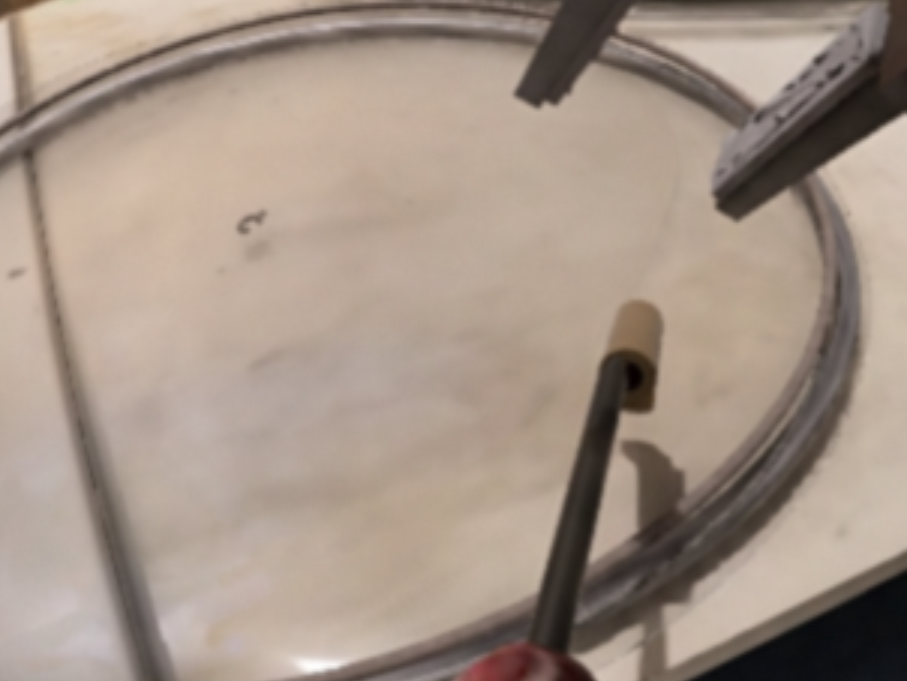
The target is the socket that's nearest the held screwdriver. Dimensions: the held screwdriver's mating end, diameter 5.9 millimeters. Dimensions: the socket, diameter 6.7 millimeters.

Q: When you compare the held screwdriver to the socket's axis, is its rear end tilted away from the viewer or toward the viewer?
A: away
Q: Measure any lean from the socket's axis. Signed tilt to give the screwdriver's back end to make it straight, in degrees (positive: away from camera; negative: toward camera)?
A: -8°
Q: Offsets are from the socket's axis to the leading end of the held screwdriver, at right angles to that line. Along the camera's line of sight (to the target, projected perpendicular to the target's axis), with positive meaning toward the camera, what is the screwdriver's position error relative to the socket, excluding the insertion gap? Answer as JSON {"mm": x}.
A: {"mm": 4}
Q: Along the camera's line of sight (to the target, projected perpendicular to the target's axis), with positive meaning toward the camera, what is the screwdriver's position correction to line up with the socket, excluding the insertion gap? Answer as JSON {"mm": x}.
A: {"mm": -4}
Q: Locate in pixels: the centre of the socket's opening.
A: x=626, y=376
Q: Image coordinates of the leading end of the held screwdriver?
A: x=617, y=358
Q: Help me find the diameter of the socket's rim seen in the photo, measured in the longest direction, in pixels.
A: 33
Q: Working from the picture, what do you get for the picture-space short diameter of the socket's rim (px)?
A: 30
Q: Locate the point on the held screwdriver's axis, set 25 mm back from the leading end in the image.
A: x=602, y=418
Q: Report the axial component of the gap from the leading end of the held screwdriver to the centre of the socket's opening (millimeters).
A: 1
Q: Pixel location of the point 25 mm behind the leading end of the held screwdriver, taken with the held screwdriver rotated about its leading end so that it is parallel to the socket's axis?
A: x=606, y=401
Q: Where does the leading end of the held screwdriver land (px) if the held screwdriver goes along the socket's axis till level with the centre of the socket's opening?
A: x=617, y=357
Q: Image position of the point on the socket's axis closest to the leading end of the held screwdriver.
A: x=626, y=378
